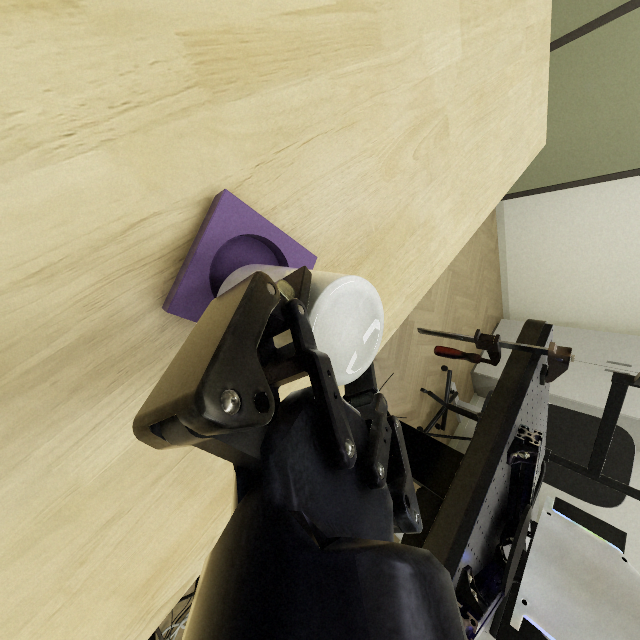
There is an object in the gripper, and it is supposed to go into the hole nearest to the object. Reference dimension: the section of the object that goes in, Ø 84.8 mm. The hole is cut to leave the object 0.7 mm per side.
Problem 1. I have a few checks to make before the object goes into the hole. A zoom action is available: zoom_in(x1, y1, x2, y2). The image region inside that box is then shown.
zoom_in(160, 190, 390, 420)
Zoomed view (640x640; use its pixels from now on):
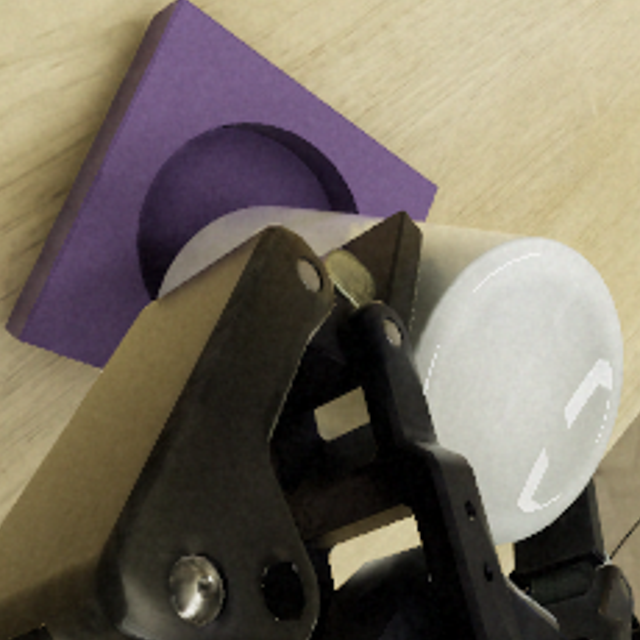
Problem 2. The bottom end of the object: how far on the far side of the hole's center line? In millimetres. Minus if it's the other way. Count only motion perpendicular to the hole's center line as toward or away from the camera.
5.6
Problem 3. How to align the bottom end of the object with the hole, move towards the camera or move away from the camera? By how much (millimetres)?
towards, 5.6 mm
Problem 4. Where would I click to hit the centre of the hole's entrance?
[262, 248]
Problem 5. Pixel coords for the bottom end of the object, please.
[273, 326]
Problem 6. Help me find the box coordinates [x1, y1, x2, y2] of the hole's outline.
[137, 122, 363, 365]
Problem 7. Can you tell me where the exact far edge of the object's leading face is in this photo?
[370, 340]
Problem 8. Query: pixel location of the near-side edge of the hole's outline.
[137, 219]
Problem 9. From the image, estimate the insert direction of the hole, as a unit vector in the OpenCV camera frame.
[-0.63, -0.16, 0.76]
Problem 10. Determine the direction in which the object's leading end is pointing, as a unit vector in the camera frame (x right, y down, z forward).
[-0.64, -0.16, 0.75]
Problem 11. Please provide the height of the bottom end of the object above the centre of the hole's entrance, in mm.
7.9 mm
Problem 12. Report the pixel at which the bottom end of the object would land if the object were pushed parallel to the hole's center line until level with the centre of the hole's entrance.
[264, 323]
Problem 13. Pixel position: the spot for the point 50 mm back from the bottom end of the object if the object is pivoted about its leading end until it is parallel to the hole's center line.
[345, 346]
